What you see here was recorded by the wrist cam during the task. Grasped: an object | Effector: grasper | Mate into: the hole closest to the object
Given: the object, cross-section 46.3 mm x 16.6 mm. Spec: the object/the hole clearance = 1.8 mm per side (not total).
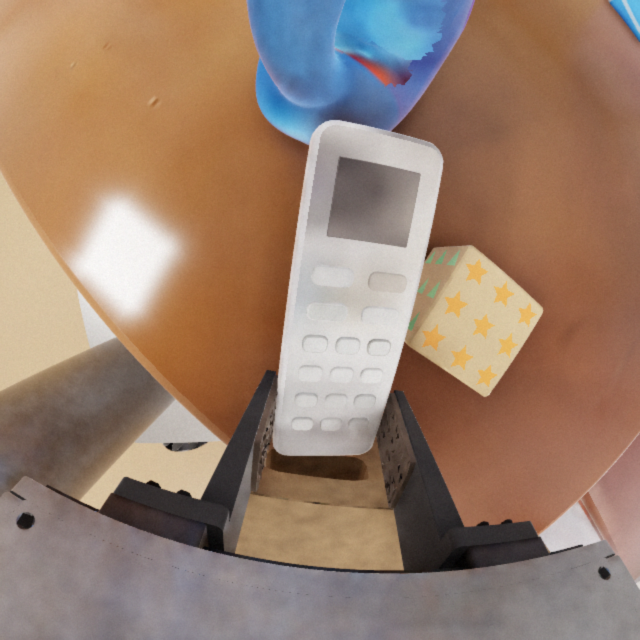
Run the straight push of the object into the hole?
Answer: Not yet. Tilt the object's rear end 12.0° away from the camera, pivoting on its leading end. Twist it 11.2° clockwise, as seen from its rear end. Then slide it straight in.

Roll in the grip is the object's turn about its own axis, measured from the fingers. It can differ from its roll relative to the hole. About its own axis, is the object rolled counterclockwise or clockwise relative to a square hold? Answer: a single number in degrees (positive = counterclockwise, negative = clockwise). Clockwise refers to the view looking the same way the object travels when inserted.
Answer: 10.7

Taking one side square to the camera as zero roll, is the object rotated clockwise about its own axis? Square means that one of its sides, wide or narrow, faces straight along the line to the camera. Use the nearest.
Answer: no

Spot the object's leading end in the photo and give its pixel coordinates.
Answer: [320, 447]

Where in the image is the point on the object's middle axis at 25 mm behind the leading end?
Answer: [329, 406]

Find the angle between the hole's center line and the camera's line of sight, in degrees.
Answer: 54.2°

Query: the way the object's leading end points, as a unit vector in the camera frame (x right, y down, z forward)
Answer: [-0.15, 0.91, 0.39]

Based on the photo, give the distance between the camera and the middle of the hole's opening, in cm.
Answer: 16.5 cm

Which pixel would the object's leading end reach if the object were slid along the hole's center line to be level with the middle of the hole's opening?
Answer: [317, 464]

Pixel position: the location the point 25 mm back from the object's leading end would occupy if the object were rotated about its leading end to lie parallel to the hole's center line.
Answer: [328, 400]
